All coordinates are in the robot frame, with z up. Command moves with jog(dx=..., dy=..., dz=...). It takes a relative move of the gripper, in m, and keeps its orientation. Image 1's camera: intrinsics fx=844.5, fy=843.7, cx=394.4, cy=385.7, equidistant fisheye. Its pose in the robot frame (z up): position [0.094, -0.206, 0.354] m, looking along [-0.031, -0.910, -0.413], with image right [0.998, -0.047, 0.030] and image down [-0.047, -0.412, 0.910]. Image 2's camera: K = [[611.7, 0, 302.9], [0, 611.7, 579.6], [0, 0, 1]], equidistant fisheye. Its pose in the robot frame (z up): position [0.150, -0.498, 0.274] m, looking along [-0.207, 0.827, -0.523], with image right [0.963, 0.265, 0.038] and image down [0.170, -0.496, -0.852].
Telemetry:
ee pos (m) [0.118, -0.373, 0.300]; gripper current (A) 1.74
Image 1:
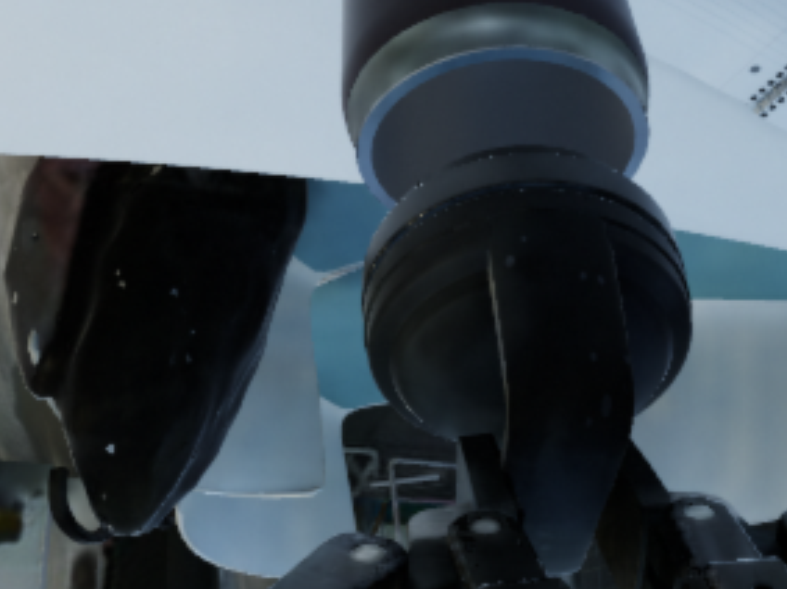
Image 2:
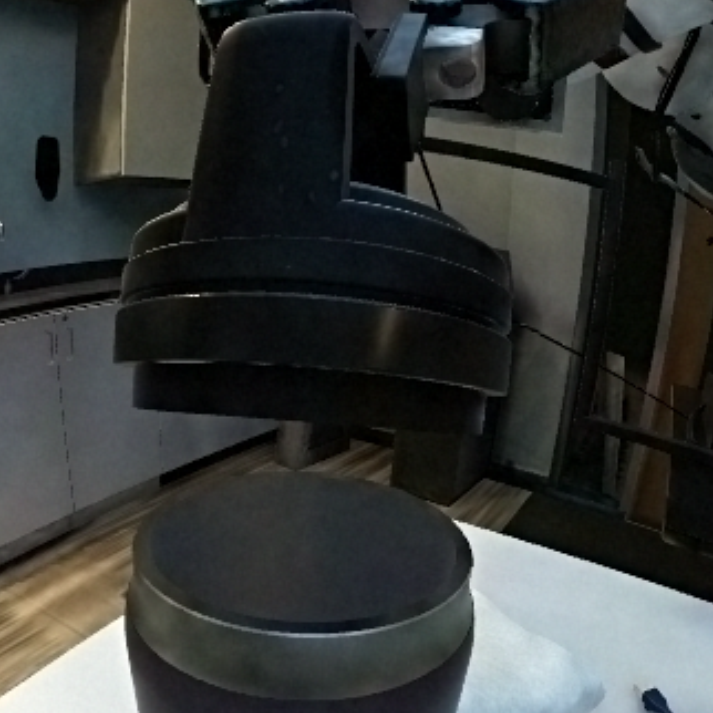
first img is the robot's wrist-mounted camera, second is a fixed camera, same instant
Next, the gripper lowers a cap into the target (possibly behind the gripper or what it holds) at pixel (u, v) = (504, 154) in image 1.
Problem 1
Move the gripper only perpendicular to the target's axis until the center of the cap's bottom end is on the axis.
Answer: jog(dx=-0.001, dy=0.005, dz=0.000)
